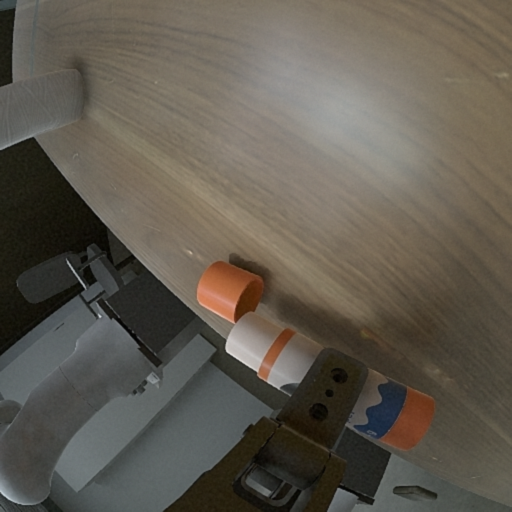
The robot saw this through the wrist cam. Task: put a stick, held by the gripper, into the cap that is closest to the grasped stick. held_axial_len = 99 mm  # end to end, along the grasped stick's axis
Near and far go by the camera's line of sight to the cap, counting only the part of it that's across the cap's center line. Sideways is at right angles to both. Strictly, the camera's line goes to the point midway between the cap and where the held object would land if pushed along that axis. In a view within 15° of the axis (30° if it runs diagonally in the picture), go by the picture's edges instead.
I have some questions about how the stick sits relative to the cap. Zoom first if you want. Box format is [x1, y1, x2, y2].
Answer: [180, 220, 460, 500]
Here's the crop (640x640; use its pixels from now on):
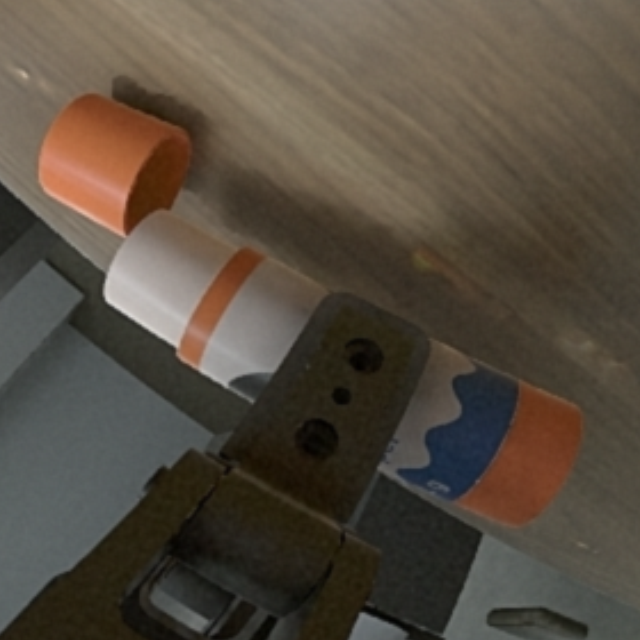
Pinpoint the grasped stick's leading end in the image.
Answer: [139, 257]
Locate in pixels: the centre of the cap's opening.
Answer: [159, 186]
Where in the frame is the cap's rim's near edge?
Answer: [140, 172]
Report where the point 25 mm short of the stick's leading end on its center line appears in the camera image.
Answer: [235, 314]
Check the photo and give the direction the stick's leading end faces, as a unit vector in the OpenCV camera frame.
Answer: [-0.82, -0.38, 0.44]
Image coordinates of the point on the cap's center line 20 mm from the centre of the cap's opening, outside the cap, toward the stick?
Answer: [237, 222]
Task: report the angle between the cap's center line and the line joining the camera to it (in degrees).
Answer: 68.1
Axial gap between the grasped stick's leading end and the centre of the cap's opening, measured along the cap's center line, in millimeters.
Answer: 3.4 mm
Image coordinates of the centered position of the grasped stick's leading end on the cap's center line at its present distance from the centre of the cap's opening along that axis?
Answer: [172, 192]
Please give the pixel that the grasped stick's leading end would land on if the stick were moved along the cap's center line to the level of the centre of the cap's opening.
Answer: [126, 250]
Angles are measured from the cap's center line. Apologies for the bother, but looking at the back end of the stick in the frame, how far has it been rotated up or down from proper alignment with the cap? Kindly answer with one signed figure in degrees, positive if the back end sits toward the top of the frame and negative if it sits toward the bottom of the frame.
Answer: -3.4°
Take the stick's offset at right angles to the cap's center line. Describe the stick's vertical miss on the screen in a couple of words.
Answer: Too far down
